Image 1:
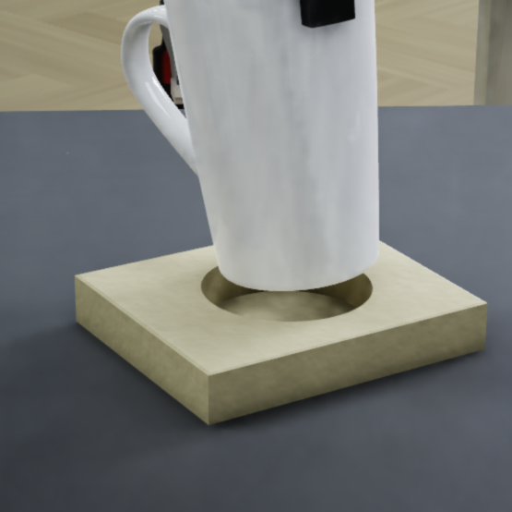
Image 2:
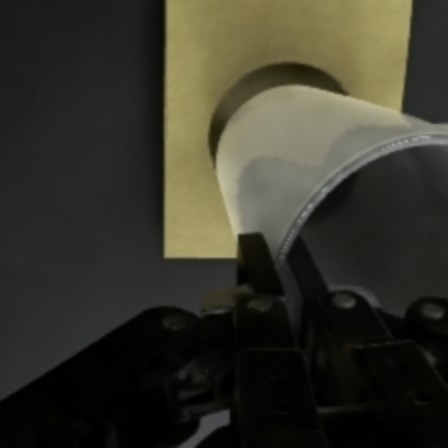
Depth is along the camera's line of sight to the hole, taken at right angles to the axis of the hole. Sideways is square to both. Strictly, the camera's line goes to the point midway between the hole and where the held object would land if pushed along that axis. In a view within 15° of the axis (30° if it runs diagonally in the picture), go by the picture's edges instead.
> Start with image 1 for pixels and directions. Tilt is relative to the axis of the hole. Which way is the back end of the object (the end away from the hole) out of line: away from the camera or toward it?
Away from the camera

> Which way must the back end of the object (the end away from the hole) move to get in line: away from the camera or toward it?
Toward it

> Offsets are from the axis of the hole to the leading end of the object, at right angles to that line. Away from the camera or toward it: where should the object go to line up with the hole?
Toward it

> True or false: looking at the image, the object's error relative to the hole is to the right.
True

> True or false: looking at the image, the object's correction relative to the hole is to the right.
False

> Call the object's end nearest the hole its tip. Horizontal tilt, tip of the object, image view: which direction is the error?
Right

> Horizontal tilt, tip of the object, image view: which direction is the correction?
Left

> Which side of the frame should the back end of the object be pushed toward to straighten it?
Right
